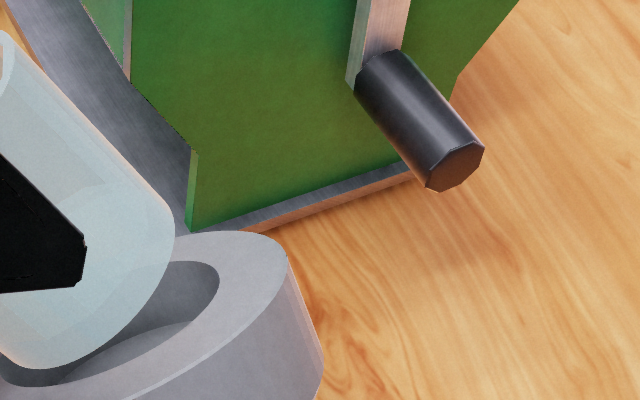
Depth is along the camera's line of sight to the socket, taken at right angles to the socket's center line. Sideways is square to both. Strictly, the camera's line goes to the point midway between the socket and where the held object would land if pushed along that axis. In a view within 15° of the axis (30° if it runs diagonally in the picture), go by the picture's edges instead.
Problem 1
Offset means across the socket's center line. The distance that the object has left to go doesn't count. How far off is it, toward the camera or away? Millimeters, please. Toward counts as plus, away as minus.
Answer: -5.7 mm
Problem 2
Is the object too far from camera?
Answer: Yes
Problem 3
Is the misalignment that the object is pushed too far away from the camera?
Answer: Yes
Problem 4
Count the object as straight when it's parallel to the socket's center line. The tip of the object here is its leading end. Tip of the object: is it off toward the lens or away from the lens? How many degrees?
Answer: Away from the lens, 18°
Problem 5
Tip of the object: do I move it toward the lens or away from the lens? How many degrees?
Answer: Toward the lens, 18°
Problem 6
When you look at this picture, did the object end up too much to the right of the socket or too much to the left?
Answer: left
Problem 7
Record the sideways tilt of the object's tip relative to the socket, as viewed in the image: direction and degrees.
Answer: Right, 19°
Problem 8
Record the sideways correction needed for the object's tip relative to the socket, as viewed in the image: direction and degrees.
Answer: Left, 19°
